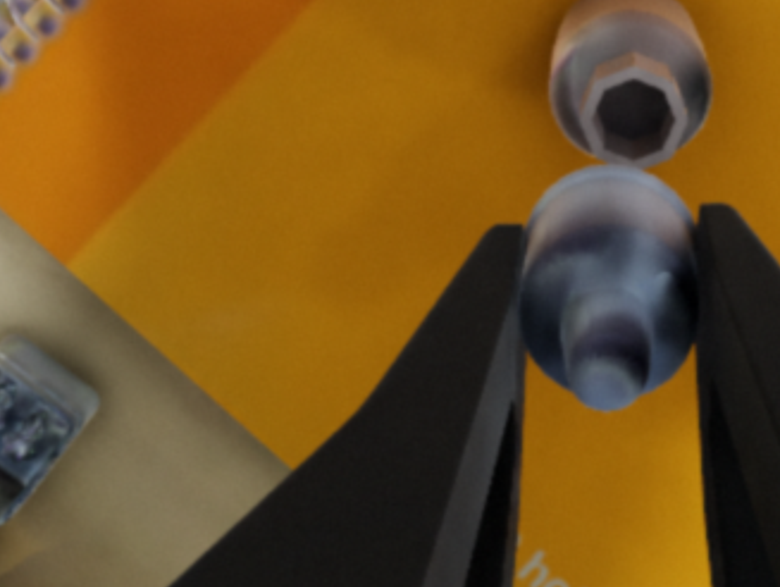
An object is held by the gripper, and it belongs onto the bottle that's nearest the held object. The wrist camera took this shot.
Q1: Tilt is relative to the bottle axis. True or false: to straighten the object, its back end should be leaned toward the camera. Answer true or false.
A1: true

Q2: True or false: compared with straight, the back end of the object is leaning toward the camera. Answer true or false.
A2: false

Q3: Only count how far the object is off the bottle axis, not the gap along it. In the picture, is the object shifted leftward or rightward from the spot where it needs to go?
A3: It's shifted leftward.

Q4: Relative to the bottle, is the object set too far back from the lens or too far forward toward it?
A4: Too far back from the lens, 4 mm.

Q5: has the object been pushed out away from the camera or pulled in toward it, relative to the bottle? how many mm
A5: pushed out away from the camera, 4 mm
